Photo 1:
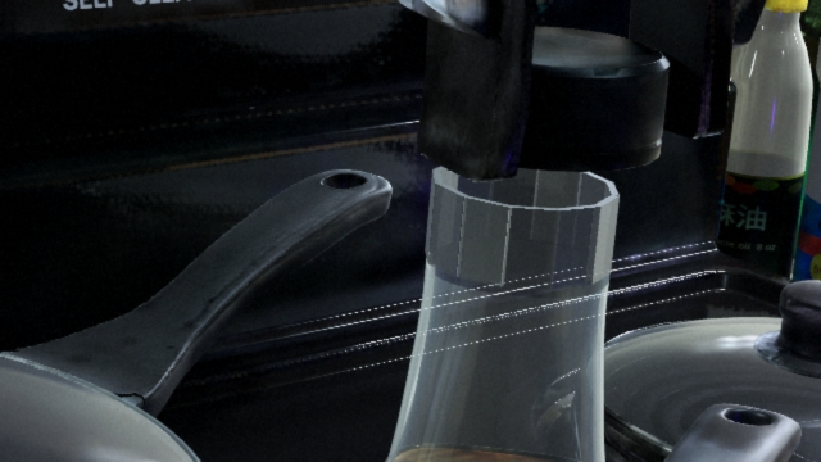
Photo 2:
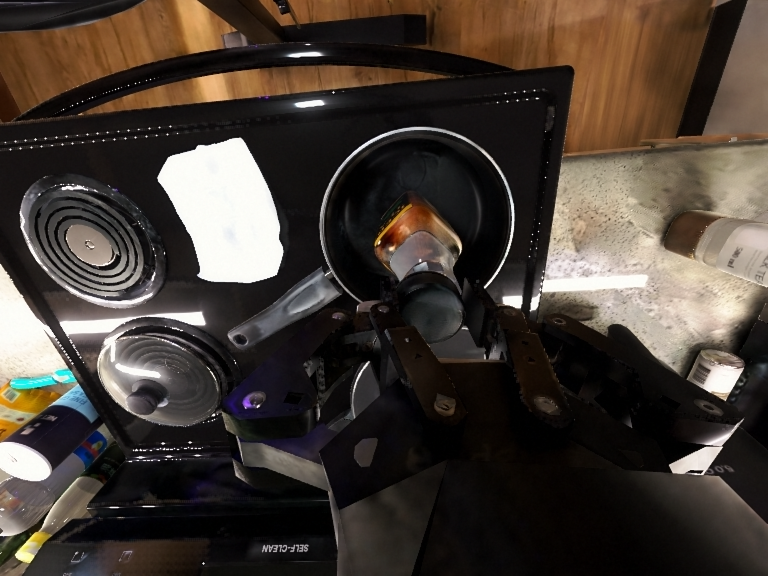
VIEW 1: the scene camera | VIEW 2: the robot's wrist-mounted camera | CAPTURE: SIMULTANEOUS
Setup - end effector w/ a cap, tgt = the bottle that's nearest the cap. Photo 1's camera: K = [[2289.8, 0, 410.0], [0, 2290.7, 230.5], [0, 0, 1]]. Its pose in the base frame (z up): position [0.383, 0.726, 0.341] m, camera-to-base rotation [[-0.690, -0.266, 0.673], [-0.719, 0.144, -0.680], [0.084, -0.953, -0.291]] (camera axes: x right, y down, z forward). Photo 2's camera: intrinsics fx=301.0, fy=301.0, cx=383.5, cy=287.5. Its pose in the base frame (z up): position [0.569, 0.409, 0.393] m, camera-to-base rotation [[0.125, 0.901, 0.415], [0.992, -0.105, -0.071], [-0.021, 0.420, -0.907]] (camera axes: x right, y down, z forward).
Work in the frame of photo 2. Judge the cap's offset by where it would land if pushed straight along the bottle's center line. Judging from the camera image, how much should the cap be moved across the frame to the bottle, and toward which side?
4 mm toward the right
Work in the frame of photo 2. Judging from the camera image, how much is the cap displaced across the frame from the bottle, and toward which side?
4 mm toward the left
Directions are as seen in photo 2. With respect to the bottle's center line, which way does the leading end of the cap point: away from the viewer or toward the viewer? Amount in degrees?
0.6° toward
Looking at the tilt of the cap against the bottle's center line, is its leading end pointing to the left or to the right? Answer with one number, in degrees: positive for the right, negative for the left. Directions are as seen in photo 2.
-0.4
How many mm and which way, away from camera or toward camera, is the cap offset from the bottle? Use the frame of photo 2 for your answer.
2 mm toward the camera.
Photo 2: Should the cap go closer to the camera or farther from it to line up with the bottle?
Farther
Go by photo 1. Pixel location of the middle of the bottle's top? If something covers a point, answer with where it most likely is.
(525, 182)
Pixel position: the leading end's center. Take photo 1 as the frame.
(549, 150)
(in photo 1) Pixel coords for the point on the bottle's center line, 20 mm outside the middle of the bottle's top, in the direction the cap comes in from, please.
(536, 76)
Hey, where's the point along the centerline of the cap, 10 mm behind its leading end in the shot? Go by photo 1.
(554, 97)
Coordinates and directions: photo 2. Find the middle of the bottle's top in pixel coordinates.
(432, 296)
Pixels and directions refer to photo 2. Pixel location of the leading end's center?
(426, 300)
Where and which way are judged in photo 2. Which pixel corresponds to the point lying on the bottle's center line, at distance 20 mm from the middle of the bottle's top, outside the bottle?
(437, 312)
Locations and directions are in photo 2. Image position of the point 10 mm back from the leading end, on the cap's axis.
(428, 308)
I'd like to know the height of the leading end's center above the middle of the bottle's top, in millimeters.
6
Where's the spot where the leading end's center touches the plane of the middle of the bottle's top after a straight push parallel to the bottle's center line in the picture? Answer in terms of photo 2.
(425, 295)
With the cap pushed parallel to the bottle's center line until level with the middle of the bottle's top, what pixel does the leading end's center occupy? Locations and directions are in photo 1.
(546, 181)
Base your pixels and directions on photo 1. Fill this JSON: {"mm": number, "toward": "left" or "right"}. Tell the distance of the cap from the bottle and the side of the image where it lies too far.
{"mm": 4, "toward": "right"}
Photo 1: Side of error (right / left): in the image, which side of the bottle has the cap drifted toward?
Right
